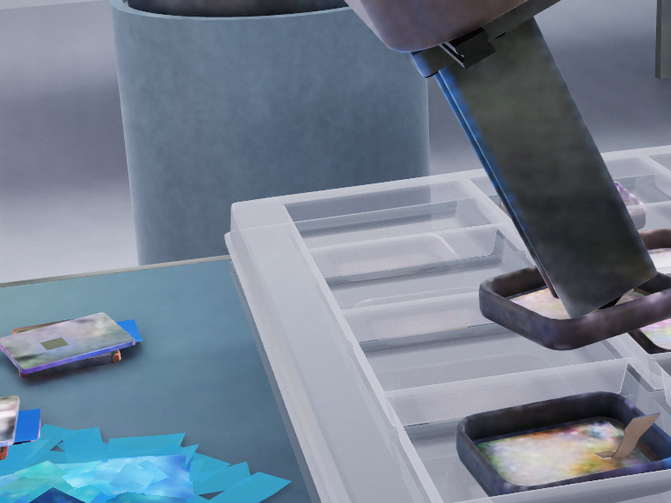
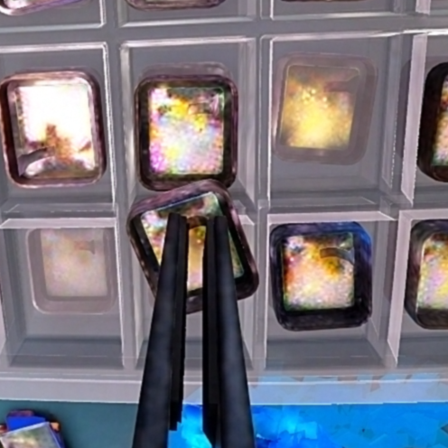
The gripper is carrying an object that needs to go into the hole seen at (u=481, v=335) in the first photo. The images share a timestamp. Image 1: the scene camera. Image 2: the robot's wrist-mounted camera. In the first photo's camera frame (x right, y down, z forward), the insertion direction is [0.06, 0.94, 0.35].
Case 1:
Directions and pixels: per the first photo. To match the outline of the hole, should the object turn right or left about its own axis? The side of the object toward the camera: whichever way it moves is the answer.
left
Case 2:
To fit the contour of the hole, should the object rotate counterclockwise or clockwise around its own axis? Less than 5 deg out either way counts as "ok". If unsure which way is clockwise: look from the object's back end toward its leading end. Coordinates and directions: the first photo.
clockwise
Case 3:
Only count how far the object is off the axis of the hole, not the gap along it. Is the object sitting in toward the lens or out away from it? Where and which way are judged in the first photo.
out
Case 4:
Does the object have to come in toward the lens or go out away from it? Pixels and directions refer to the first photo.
in
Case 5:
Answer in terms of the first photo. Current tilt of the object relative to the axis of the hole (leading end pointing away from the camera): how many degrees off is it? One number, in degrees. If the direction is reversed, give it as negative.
-1.0
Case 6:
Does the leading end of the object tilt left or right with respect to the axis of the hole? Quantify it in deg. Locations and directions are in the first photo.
right, 0.9 deg
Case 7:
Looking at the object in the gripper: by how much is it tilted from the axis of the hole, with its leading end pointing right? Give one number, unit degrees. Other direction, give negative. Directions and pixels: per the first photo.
0.9
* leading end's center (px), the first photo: (578, 314)
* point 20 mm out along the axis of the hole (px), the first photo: (479, 267)
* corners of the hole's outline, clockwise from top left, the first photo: (344, 316), (565, 287), (631, 356), (383, 390)
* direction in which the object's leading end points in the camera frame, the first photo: [0.07, 0.94, 0.33]
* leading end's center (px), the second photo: (192, 240)
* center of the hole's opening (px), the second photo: (193, 299)
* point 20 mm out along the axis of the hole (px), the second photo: (194, 342)
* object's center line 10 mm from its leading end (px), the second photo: (192, 257)
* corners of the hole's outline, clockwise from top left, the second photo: (128, 225), (256, 224), (253, 369), (135, 368)
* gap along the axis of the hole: 0.2 cm
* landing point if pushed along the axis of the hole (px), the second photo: (192, 237)
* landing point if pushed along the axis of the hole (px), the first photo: (578, 322)
